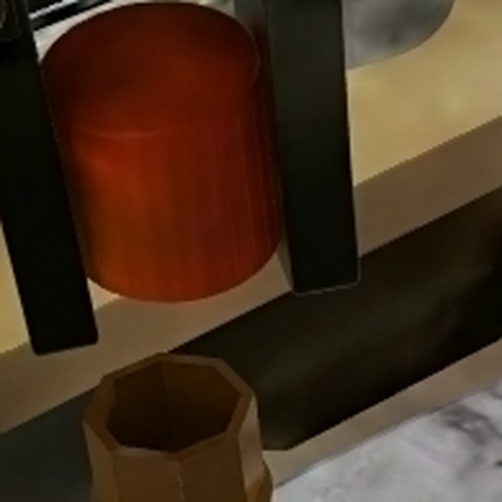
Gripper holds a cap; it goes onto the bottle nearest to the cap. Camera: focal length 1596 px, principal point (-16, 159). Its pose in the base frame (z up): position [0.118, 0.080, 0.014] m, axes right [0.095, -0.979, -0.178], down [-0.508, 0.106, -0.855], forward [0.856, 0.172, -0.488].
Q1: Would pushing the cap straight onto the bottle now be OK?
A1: No. Tilt the cap's back end 10° away from the viewer, pivoting on its bottom. Move the cap 3.4 mm to the left and 6.3 mm toward the viewer. Then guide it straight on.
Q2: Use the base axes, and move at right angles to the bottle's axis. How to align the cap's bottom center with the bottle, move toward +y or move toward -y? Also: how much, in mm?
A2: +y, 2.9 mm
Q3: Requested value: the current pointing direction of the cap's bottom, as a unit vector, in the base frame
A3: [0.18, 0.02, -0.98]
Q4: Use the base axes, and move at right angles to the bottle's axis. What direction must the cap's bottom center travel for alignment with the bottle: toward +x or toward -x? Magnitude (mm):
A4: -x, 6.6 mm
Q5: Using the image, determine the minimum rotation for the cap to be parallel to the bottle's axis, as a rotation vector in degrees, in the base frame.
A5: [-1, 10, 0]
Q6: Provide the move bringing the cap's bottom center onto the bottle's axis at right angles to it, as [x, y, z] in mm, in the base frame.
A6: [-6.6, 2.9, 0.0]
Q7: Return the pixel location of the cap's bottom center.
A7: (172, 227)
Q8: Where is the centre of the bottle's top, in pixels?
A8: (166, 404)
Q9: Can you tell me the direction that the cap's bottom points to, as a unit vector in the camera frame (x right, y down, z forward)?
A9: [0.17, 0.75, 0.64]
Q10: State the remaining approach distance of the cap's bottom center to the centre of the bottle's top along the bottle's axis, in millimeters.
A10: 18.6 mm
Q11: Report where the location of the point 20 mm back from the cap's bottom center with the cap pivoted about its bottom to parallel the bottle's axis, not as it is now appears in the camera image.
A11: (148, 61)
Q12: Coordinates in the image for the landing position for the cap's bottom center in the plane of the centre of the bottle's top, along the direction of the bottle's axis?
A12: (192, 365)
